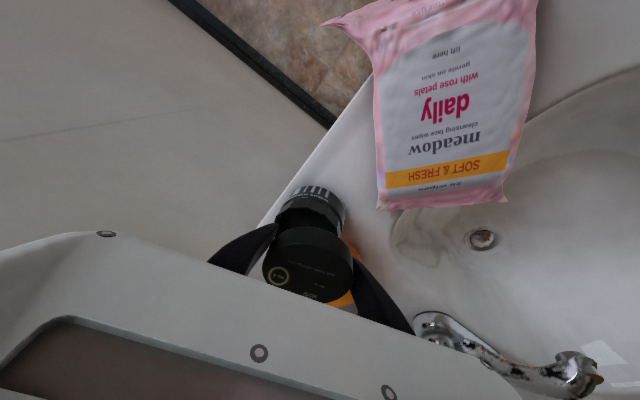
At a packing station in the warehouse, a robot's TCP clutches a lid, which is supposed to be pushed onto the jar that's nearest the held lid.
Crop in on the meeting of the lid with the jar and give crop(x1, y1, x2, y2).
crop(260, 150, 420, 310)
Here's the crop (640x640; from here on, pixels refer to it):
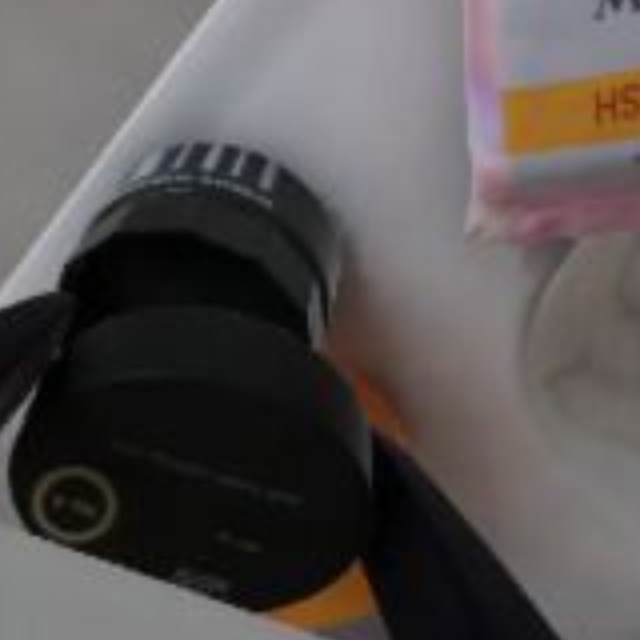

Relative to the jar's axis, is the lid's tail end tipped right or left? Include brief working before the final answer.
Leading end at (200, 435)
10 mm back along its center line: (193, 472)
If it were straight, that would be at (188, 470)
The difference has a component of 5.5 px right
At about 4.82 px/mm, that's 5.5 / 4.82 = 1.1 mm
Its tail end leans asin(1.1 / 10) = 6° that way, so its leading end points left
Answer: right

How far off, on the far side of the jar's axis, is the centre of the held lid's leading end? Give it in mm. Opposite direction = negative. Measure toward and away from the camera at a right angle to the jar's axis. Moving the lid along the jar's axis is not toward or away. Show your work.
Leading end at (200, 435), jar at (178, 344)
Gap along the axis ≈ 21.5 mm
Pushed straight on, it lands at (222, 370)
Its miss has a component of 7.7 px away from the camera
Scale that way ≈ 3.11 px/mm
Offset = 7.7 / 3.11 = 2.5 mm
Answer: 2.5
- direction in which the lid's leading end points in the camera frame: [0.10, -0.52, 0.85]
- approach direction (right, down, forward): [0.21, -0.49, 0.85]
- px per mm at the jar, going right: 4.2
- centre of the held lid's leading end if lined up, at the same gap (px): (152, 408)
